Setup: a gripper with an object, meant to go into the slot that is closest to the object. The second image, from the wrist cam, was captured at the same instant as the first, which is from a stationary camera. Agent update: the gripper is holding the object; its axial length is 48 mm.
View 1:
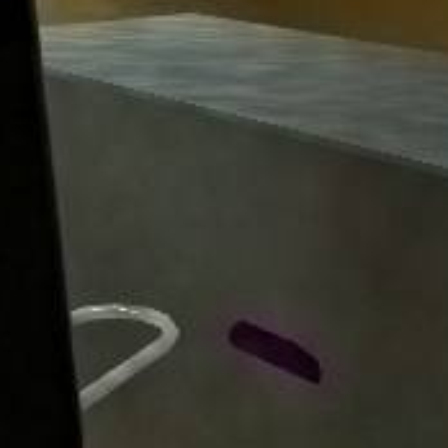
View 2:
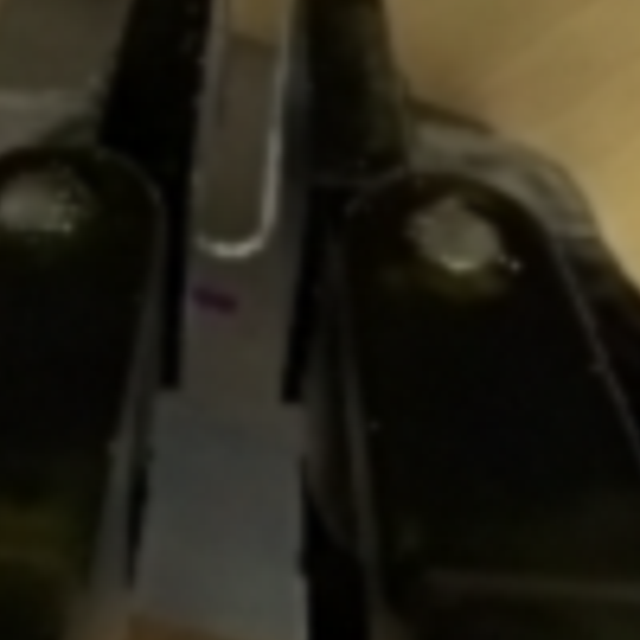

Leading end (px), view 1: [148, 311]
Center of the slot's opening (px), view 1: [273, 349]
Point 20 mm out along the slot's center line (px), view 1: [88, 419]
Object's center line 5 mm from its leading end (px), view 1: [108, 335]
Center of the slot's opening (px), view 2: [192, 294]
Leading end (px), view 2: [224, 254]
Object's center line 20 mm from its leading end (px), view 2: [239, 108]
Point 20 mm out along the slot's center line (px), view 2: [252, 180]
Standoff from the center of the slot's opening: 14 mm
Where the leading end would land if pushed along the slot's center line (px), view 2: [181, 336]
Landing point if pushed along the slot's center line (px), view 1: [284, 268]

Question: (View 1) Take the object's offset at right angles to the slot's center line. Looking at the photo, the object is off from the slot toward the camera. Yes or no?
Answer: Yes

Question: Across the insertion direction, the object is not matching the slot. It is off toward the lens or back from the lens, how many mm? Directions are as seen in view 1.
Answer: Toward the lens, 4 mm.

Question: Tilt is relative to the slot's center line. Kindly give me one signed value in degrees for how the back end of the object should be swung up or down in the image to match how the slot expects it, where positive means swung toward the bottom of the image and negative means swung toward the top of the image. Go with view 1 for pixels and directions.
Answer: -9.0°

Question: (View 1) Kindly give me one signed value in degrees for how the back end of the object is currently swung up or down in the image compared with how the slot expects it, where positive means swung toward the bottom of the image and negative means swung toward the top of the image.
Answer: +9.0°

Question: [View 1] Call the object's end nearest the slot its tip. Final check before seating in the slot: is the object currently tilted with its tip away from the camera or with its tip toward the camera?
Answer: It is tilted with its tip 14.9° away from the camera.

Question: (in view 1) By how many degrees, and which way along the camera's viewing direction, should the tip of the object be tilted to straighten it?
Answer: 14.9° toward the camera

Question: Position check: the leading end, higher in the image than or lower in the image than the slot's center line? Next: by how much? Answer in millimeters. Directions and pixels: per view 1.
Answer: 6 mm higher

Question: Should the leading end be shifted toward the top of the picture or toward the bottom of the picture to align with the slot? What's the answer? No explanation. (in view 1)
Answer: Down
